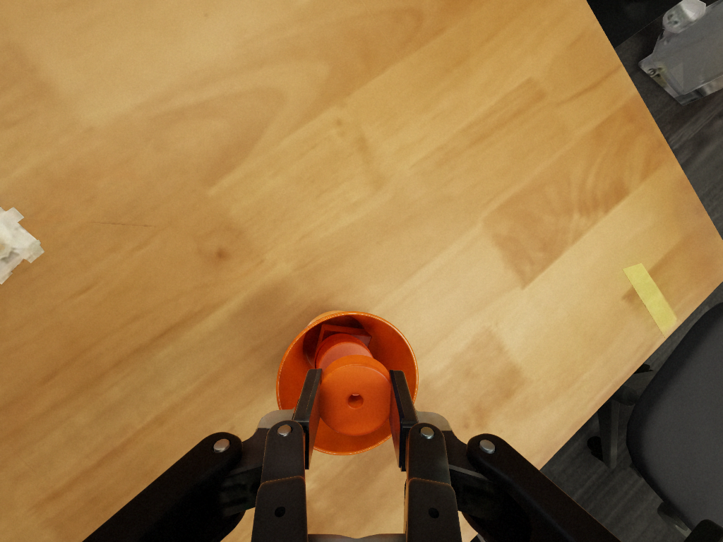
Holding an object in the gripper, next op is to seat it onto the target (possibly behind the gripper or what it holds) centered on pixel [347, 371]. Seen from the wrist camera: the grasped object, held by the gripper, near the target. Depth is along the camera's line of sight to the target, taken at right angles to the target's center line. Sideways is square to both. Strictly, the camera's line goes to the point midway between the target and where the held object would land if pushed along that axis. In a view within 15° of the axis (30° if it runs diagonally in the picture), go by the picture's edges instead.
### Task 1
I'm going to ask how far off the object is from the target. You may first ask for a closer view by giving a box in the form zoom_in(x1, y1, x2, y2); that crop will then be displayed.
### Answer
zoom_in(290, 320, 430, 460)
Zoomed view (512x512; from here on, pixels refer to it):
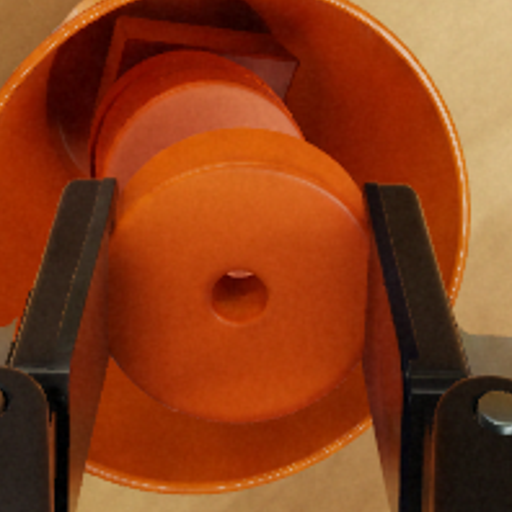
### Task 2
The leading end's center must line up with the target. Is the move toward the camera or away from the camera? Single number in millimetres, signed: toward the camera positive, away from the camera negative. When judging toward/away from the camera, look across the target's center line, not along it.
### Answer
-3.6
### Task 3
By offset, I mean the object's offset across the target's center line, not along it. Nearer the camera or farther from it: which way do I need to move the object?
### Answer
Farther from it.
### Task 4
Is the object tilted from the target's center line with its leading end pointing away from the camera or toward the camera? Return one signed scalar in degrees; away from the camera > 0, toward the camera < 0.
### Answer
-6
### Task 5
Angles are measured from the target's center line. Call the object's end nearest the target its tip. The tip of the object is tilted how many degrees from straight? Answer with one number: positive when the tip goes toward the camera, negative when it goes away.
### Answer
+6°
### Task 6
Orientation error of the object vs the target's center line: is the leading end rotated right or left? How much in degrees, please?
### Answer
right, 12°
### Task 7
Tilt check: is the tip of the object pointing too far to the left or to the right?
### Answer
right
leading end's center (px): (240, 251)
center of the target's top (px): (209, 190)
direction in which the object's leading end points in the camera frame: [-0.02, -0.18, 0.98]
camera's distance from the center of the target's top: 18.8 cm
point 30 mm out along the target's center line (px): (239, 264)
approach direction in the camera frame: [-0.19, 0.00, 0.98]
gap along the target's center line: 34.4 mm
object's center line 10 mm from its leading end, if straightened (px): (253, 283)
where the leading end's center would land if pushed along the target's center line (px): (206, 168)
